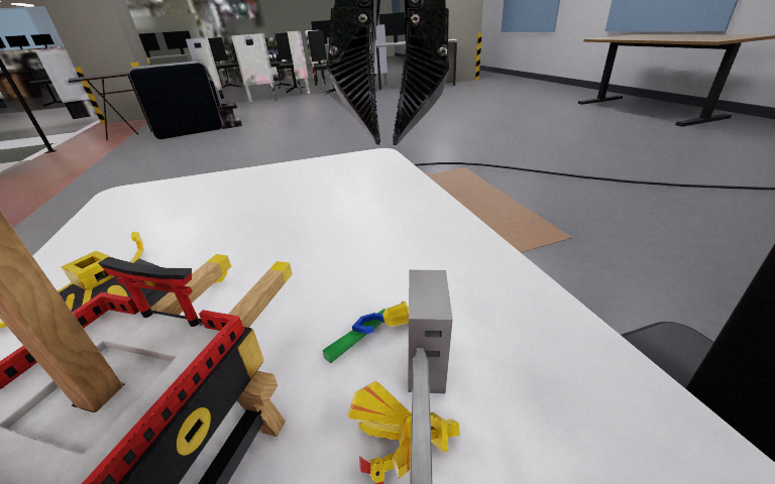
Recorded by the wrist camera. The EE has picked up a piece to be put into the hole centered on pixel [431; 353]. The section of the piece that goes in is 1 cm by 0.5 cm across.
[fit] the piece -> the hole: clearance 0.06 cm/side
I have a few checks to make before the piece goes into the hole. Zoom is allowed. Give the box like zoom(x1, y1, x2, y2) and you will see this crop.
zoom(380, 310, 490, 420)
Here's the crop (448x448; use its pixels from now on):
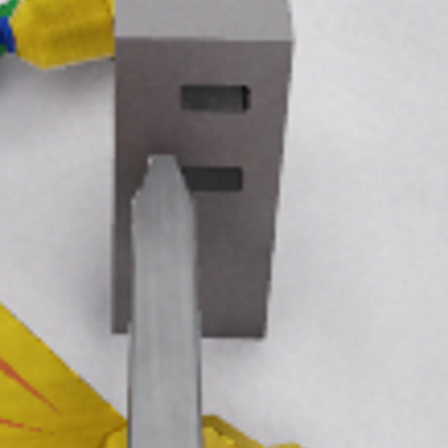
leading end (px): (163, 163)
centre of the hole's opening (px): (209, 179)
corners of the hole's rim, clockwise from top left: (176, 165), (244, 167), (242, 192), (175, 190)
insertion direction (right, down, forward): [0.06, -0.52, 0.85]
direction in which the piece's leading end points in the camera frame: [0.08, -0.38, 0.92]
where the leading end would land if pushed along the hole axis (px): (163, 158)
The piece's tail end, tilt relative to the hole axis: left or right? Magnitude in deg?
0.6 degrees left
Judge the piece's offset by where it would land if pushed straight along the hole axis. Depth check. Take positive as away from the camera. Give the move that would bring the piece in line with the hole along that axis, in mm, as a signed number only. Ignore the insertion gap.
+5.3
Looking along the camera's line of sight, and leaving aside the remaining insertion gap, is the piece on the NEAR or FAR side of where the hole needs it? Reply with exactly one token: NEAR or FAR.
NEAR
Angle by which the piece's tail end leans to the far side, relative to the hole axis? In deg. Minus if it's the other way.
-9.1
